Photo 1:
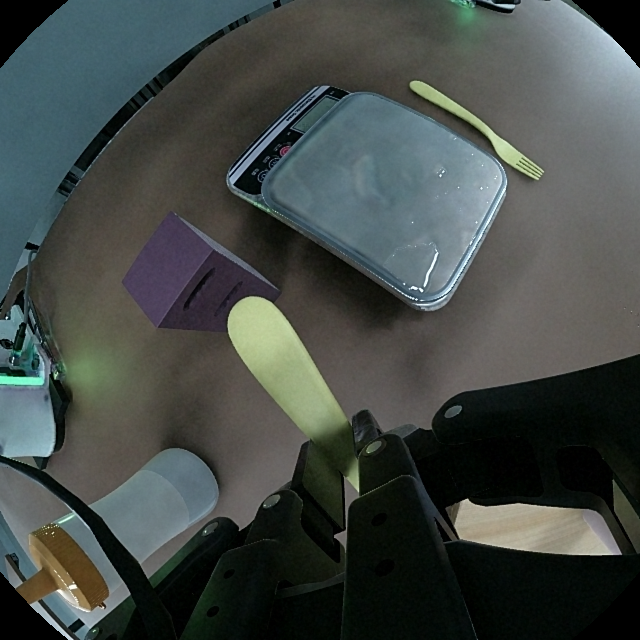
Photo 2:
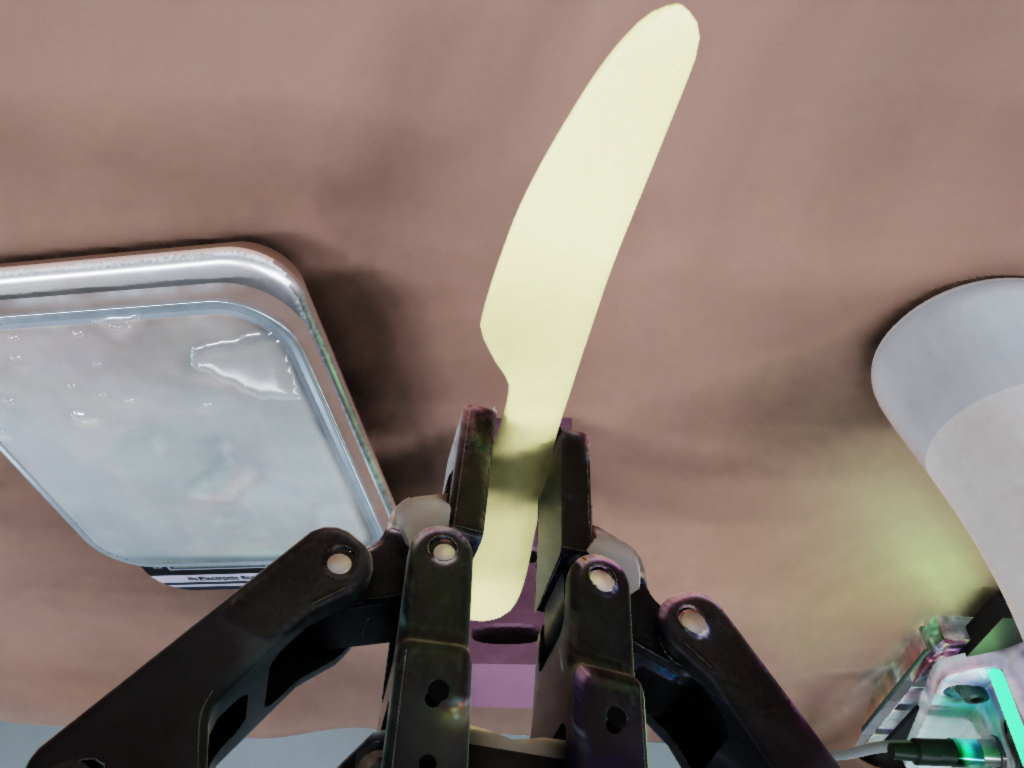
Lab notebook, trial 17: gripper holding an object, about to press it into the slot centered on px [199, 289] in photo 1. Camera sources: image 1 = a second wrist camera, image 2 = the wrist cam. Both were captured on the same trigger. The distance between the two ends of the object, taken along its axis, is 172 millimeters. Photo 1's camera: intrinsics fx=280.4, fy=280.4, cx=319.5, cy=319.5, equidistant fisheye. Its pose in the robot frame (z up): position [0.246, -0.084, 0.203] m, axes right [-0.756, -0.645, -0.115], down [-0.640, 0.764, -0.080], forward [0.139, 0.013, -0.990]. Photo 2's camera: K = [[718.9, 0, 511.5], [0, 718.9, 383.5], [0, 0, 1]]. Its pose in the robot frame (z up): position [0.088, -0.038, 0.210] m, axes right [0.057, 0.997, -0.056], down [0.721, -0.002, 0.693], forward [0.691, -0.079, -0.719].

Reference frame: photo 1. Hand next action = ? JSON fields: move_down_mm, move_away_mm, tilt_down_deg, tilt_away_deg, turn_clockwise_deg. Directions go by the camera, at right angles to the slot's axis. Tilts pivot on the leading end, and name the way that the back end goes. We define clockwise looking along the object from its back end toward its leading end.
{"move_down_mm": 7.7, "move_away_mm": 7.4, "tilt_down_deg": -14, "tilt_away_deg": -8, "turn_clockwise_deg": 0}
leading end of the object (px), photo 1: [239, 301]
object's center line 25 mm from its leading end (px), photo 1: [274, 356]
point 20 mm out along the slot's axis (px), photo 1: [229, 319]
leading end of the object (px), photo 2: [472, 617]
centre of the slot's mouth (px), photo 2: [507, 633]
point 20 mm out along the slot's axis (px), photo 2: [503, 602]
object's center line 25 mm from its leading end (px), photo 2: [487, 568]
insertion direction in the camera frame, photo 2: [0.06, 0.72, 0.69]
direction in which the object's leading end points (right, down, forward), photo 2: [-0.21, 0.75, 0.63]
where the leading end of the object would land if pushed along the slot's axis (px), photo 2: [478, 649]
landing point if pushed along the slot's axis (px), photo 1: [205, 270]
